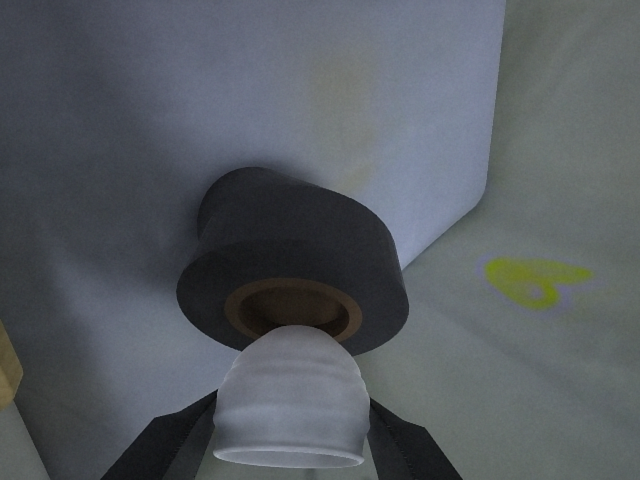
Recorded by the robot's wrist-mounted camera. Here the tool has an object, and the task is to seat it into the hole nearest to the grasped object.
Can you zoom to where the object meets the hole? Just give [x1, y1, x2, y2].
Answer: [150, 180, 450, 480]
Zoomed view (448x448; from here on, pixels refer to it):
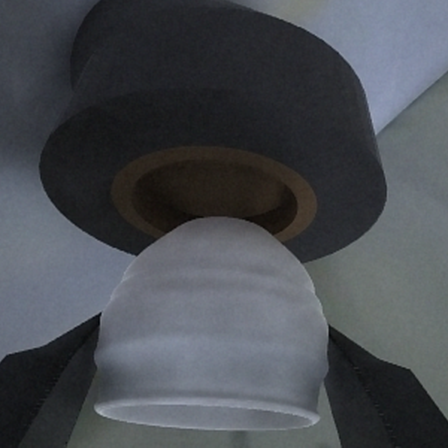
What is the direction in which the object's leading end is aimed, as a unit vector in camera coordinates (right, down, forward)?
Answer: [0.03, -0.71, 0.71]
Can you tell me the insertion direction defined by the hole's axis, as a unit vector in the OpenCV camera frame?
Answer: [0.03, -0.70, 0.71]
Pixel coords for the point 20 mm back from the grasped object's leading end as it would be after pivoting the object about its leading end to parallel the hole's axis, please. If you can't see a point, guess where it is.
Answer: (217, 306)
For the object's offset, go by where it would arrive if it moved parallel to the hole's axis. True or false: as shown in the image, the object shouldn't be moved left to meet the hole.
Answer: False
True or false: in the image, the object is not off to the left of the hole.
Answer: True
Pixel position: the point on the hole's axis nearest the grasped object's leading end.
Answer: (211, 236)
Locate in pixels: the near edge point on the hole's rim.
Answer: (218, 159)
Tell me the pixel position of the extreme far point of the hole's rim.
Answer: (211, 243)
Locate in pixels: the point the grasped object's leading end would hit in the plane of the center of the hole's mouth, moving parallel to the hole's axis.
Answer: (225, 209)
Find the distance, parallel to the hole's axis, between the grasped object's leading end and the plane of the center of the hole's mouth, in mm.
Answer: 10.0 mm
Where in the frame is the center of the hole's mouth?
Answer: (214, 207)
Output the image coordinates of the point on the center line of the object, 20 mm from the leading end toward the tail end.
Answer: (217, 306)
